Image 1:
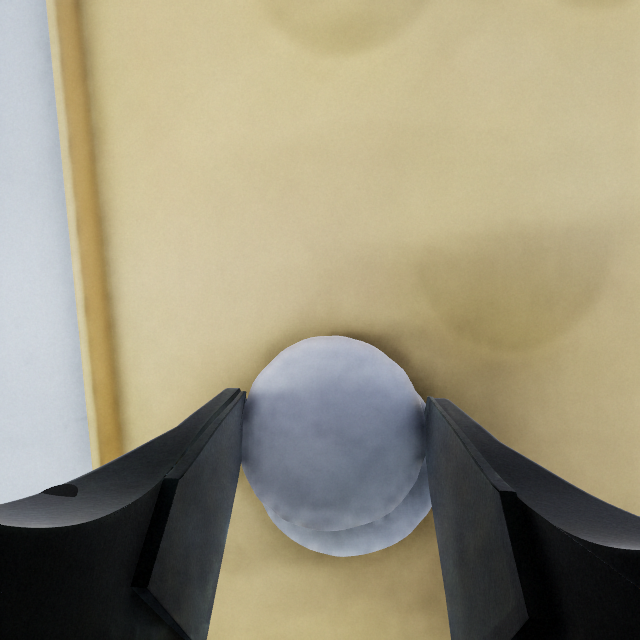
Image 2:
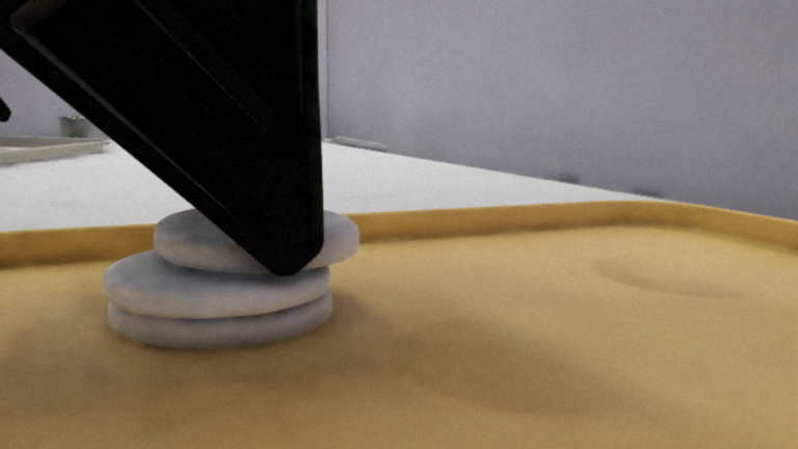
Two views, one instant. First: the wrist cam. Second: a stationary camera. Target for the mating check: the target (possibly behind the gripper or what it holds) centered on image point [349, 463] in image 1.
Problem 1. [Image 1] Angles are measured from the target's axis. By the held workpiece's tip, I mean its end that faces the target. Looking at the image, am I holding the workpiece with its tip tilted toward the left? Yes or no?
Yes
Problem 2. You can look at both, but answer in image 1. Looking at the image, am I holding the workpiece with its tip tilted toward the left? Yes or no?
Yes
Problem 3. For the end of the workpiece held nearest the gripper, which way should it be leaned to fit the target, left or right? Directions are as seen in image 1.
left
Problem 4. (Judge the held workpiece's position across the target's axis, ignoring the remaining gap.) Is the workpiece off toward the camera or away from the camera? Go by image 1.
toward the camera
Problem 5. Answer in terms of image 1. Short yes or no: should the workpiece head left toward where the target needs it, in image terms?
No
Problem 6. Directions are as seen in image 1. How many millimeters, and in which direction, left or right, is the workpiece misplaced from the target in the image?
4.3 mm, left
